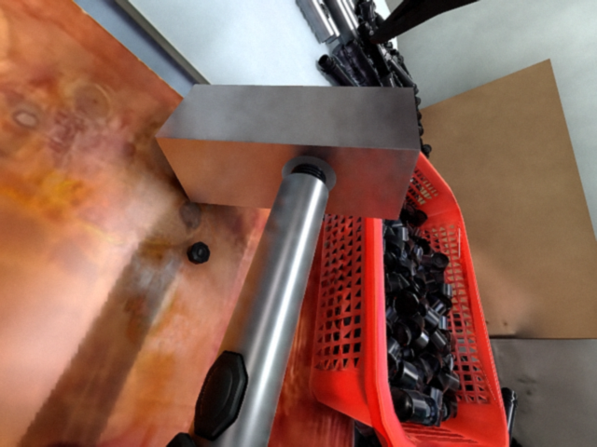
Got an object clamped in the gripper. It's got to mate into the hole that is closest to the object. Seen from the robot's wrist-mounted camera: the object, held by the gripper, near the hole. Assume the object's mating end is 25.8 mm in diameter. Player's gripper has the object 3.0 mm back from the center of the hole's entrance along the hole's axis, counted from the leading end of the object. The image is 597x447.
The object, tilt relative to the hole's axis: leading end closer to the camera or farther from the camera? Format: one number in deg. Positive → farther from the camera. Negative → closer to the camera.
-4
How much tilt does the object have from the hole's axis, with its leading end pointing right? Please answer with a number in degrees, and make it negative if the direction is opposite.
4
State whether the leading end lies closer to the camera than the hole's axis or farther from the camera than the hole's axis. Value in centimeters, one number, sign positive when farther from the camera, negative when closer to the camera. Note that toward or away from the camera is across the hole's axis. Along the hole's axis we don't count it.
-0.5
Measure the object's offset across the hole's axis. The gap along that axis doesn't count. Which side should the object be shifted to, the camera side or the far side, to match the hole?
The far side, 5 mm.
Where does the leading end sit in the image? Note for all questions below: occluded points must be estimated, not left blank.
(309,174)
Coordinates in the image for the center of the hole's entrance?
(308,177)
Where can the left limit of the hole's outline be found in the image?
(281,171)
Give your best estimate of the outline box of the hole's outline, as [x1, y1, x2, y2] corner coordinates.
[281, 155, 336, 196]
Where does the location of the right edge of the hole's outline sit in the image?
(335,183)
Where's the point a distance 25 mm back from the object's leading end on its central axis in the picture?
(298,210)
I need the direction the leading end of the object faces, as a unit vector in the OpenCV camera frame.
[0.24, -0.81, 0.53]
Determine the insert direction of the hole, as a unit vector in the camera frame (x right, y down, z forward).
[0.17, -0.79, 0.59]
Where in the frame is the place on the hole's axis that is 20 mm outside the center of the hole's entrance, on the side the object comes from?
(302,204)
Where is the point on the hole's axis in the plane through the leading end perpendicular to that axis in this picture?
(307,181)
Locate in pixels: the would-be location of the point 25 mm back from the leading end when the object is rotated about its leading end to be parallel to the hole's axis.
(301,209)
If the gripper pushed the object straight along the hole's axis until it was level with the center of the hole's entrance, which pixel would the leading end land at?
(310,171)
